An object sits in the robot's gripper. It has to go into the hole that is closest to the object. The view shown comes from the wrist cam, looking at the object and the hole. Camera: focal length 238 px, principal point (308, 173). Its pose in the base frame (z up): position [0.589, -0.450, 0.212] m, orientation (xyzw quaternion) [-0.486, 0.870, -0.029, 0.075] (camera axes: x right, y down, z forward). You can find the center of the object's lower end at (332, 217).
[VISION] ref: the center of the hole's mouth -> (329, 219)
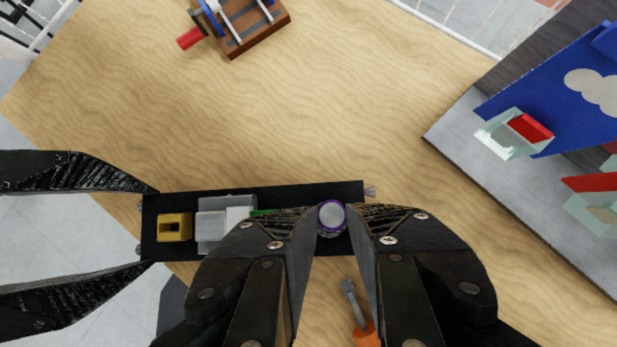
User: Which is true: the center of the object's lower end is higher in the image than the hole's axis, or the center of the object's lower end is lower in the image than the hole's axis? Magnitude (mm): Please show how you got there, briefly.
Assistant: Leading end at (332, 217), hole at (329, 219)
Gap along the axis ≈ 2.7 mm
Pushed straight in, it lands at (332, 216)
Its miss has a component of 2.3 px toward the top of the picture
Scale that way ≈ 1.61 px/mm
Offset = 2.3 / 1.61 = 1.4 mm
Answer: Higher, 1.4 mm
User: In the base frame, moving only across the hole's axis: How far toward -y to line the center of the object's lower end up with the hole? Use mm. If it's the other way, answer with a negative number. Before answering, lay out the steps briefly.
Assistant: Move to the right ≈ -2.1 mm, along [-0.52, -0.85, 0.00]
Move toward the bottom of the picture ≈ 1.5 mm, along [-0.85, 0.52, 0.00]
y: -2.1 × -0.85 + 1.5 × 0.52 = 2.6 mm
Answer: -2.6
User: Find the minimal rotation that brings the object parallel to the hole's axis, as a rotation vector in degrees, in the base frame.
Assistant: [-5, -10, 0]
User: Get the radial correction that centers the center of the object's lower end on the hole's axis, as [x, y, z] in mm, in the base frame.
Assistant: [-0.2, 2.5, 0.0]
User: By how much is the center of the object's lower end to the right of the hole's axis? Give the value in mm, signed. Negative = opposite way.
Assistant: +2.1
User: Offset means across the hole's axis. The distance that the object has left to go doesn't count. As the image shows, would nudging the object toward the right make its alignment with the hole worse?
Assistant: Yes
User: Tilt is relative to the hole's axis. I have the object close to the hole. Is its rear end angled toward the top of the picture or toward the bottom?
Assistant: Top
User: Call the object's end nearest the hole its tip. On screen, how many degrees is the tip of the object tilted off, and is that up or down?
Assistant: 11°, down
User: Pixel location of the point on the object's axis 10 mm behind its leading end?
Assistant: (331, 214)
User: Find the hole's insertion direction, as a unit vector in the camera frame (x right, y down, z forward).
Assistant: [0.10, 0.12, 0.99]
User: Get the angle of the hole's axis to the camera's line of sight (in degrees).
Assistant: 4°
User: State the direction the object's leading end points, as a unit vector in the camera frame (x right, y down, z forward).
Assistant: [0.12, 0.30, 0.94]
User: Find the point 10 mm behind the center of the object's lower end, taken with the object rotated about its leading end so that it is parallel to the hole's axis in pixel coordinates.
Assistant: (332, 218)
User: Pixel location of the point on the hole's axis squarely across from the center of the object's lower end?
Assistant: (328, 219)
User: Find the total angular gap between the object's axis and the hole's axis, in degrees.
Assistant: 11°
